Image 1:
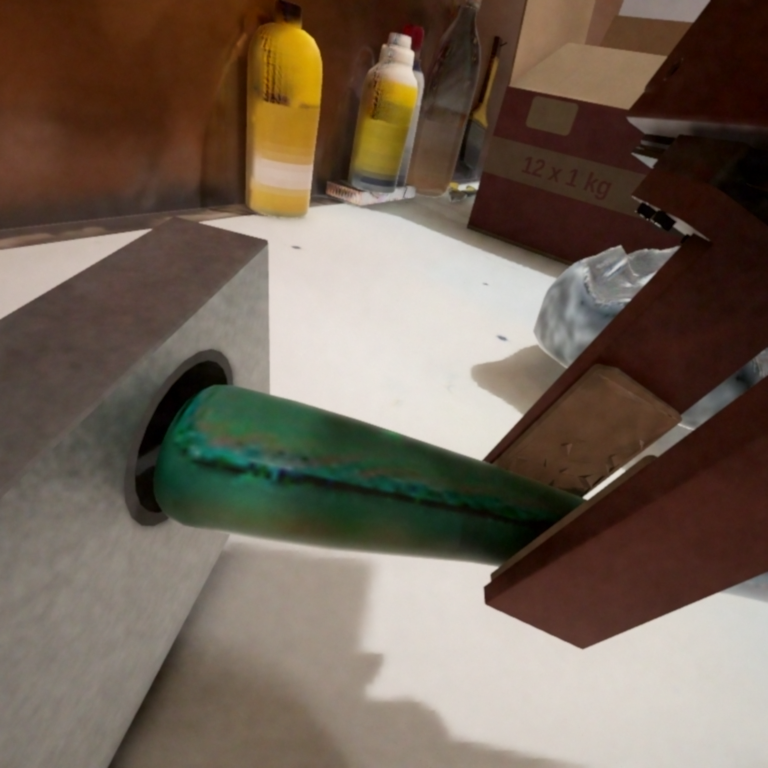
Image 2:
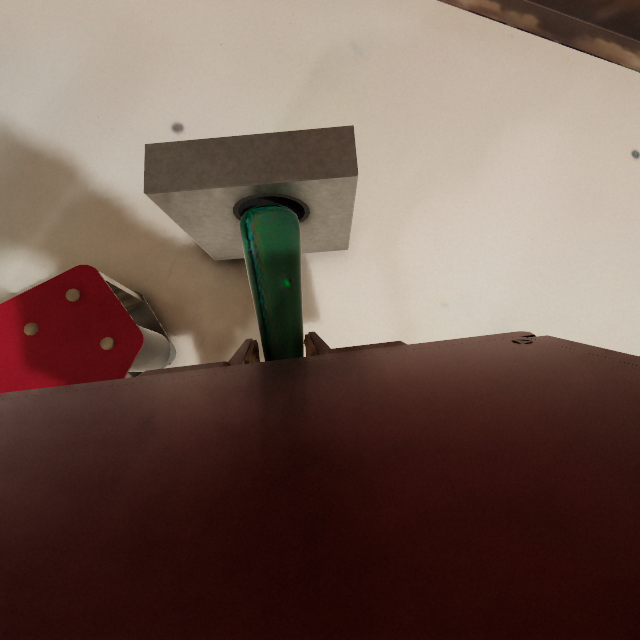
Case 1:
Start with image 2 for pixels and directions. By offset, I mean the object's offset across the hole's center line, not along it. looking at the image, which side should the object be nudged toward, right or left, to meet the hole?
right
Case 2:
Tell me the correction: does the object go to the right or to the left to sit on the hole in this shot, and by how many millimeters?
To the right, 1.7 millimeters
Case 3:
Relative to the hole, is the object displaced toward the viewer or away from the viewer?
Away from the viewer
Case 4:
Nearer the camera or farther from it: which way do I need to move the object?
Nearer the camera.
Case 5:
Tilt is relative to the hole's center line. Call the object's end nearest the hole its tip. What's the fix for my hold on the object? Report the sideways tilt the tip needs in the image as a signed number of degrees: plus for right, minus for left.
3°
